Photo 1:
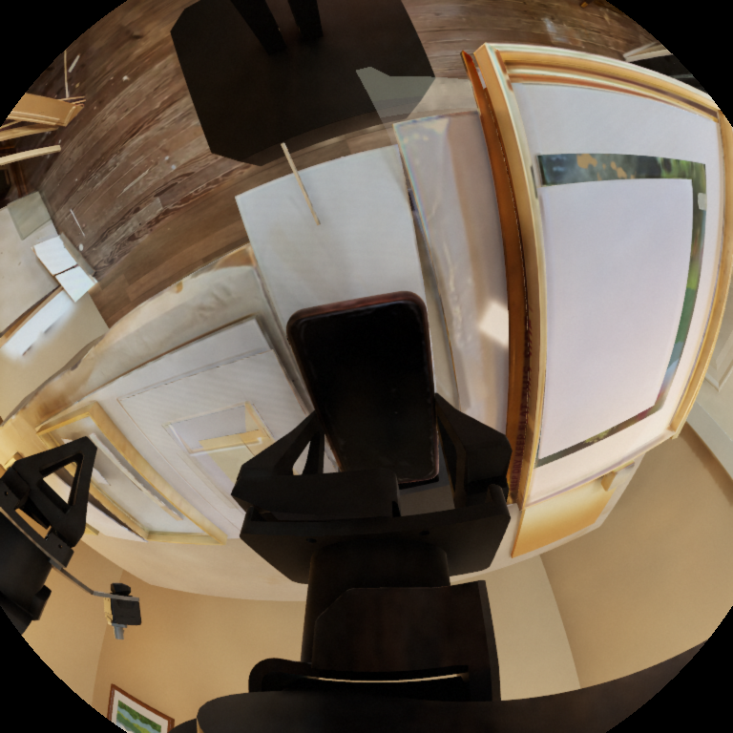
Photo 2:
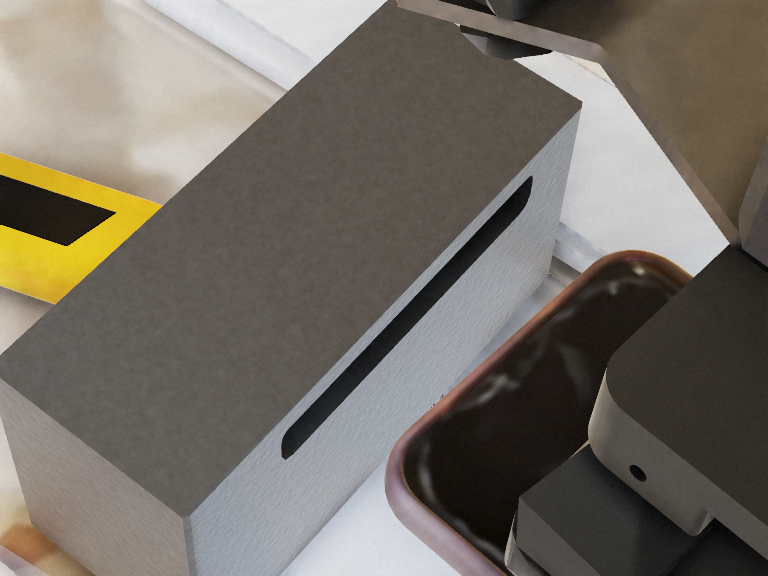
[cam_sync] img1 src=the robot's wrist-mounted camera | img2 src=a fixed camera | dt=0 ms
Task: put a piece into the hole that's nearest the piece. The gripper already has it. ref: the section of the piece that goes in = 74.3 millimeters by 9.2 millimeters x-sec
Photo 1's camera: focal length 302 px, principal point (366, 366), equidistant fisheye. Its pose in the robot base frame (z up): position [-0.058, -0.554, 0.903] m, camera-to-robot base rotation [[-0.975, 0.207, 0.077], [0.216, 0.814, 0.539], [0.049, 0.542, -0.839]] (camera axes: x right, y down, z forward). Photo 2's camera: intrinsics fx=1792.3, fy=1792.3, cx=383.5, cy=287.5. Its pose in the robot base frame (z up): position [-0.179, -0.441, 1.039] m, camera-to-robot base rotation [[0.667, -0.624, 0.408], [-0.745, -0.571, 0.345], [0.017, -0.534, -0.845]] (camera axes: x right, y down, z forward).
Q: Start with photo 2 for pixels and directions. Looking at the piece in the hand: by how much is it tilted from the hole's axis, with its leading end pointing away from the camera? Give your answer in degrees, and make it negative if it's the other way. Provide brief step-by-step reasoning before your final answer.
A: If it were straight, the piece would be seen about 75° from end-on
It's seen about 74° from end-on
Its rear end leans 75 - 74 = 1° toward the camera, so its leading end points away from the camera
=> +1
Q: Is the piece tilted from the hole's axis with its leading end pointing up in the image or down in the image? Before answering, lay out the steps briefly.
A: Leading end at (498, 352)
10 mm back along its center line: (541, 386)
If it were straight, that would be at (543, 383)
The difference has a component of 4.1 px down in the image
At about 5.63 px/mm, that's 4.1 / 5.63 = 0.7 mm
Its rear end leans asin(0.7 / 10) = 4° that way, so its leading end points up in the image
=> Up
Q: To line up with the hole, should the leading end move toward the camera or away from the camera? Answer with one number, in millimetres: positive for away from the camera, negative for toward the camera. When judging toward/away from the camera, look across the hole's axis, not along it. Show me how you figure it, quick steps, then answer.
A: Photo 2: leading end at (498, 352), hole at (412, 313)
Photo 1: leading end at (392, 480), hole at (395, 485)
Let g be the gap along the axis, d the offset away from photo 2's camera, and s the offset downward in photo 2
s ≈ -2.9 mm
In photo 2 it looks 16.7 mm out along the axis: 0.95 g + 0.3 d = 16.7
In photo 1 it looks 4.2 mm out along the axis: 0.57 g + 0.79 d + 0.23 s = 4.2
Solving: g = 20.2 mm, d = -8.4 mm
=> +8.4
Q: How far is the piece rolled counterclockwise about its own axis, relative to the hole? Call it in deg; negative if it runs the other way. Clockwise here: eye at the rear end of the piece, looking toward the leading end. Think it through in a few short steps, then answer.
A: Across its leading end, its midline runs from (381, 457) to (605, 256)
Matched to the hole, that would run from (381, 462) to (606, 251)
So it's rolled about 3° clockwise
=> -3
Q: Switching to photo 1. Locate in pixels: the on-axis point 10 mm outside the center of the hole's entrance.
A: (392, 479)
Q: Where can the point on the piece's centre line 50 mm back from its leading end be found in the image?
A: (383, 440)
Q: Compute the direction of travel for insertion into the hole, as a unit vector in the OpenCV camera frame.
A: [0.27, 0.80, 0.53]
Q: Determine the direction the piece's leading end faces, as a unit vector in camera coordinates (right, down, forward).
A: [0.20, 0.82, 0.54]
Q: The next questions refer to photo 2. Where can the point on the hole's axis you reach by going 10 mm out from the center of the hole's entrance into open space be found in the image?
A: (455, 342)
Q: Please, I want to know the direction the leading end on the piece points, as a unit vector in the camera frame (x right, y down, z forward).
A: [-0.73, -0.59, 0.35]
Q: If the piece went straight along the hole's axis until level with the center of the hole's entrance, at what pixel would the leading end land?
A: (410, 292)
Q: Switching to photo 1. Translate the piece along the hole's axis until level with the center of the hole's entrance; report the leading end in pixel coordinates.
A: (397, 493)
